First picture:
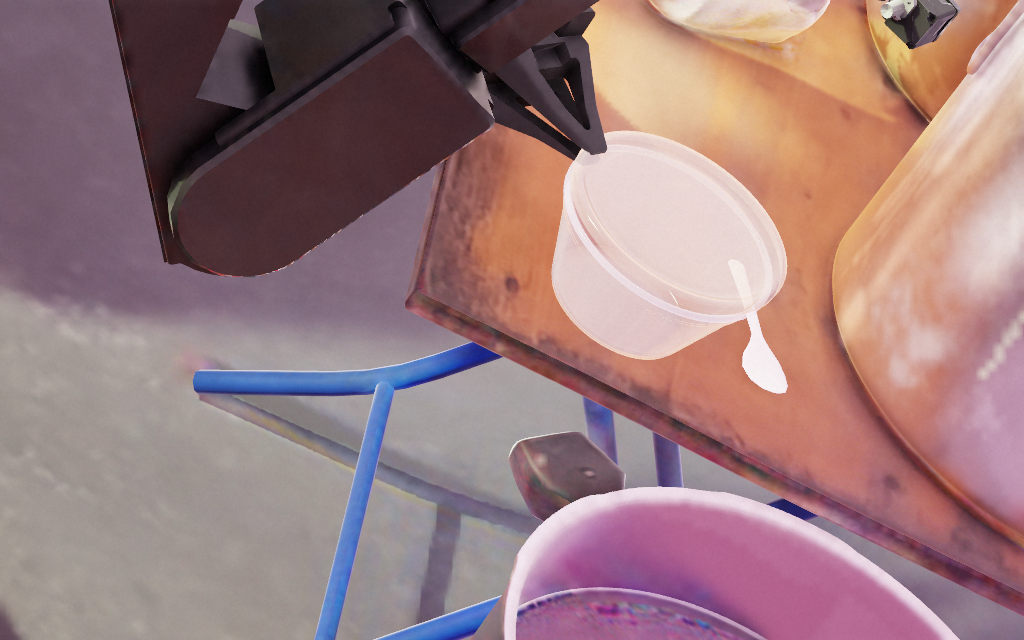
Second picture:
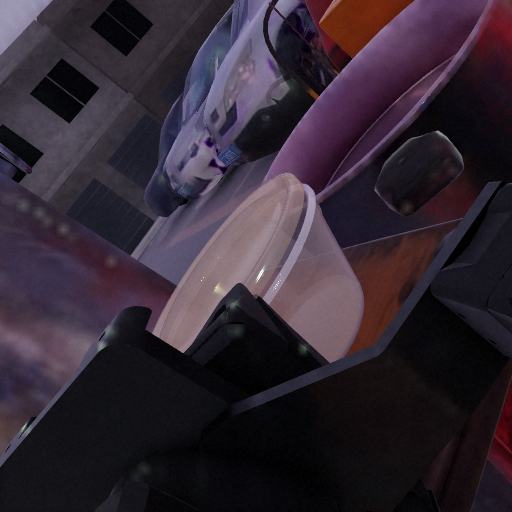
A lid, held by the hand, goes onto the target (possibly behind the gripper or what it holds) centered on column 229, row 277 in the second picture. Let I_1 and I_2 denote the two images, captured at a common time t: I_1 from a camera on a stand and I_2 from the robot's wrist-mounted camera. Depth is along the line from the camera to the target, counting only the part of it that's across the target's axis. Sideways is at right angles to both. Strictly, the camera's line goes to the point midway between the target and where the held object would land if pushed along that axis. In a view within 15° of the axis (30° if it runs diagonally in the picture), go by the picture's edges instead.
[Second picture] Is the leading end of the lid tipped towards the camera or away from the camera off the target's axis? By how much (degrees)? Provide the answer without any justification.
1 degree away

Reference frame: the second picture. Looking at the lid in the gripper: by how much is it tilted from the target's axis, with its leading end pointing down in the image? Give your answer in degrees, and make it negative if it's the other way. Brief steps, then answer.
Leading end at [222, 276]
10 mm back along its center line: [209, 267]
If it were straight, that would be at [209, 267]
The difference has a component of 0.1 px down in the image
At about 1.72 px/mm, that's 0.1 / 1.72 = 0.1 mm
Its tail end leans asin(0.1 / 10) = 1° that way, so its leading end points up in the image
Final answer: -1

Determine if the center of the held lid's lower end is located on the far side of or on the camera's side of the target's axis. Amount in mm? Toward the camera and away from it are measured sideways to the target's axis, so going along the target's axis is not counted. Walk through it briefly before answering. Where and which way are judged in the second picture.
The second picture: leading end at [222, 276], target at [229, 277]
The first picture: leading end at [676, 225], target at [670, 230]
Let g be the gap along the axis, d the offset away from the second picture's camera, and s the offset downward in the second picture
s ≈ 2.2 mm
In the second picture it looks 3.4 mm out along the axis: 0.97 g + 0.25 d = 3.4
In the first picture it looks 1.1 mm across the axis (right is positive): 1.0 d + 0.01 s = 1.1
Solving: g = 3.2 mm, d = 1.1 mm
Final answer: 1.1 mm to the far side
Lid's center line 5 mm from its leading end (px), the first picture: [680, 219]
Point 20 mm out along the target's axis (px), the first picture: [687, 207]
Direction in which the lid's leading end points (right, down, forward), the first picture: [-0.46, 0.67, 0.58]
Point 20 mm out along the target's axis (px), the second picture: [202, 257]
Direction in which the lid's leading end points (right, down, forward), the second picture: [0.77, 0.57, 0.28]
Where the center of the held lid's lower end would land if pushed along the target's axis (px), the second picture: [226, 279]
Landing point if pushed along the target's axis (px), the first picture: [673, 229]

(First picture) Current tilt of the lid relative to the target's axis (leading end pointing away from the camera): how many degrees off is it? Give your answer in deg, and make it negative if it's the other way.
0

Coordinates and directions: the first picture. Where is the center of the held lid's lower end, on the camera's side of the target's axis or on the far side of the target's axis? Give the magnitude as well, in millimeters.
2.2 mm to the far side

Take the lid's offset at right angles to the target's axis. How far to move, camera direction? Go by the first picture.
2.2 mm toward the camera.
